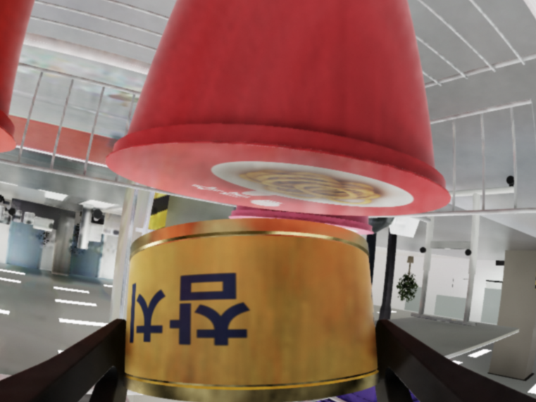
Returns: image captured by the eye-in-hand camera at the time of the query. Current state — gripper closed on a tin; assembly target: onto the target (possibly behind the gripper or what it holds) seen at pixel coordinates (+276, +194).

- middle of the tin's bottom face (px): [249, 259]
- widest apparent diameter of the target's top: 349 px
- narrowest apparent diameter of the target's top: 65 px
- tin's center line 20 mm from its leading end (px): [250, 322]
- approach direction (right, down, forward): [0.12, -0.98, 0.15]
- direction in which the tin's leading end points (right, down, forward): [-0.02, -0.91, 0.41]
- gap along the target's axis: 22 mm
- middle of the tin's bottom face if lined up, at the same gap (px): [268, 261]
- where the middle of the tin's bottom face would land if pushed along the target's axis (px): [257, 190]

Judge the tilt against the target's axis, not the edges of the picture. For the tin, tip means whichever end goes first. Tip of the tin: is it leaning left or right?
Left.

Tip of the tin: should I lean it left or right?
Right.

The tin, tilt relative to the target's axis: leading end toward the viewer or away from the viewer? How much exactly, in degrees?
away, 16 degrees
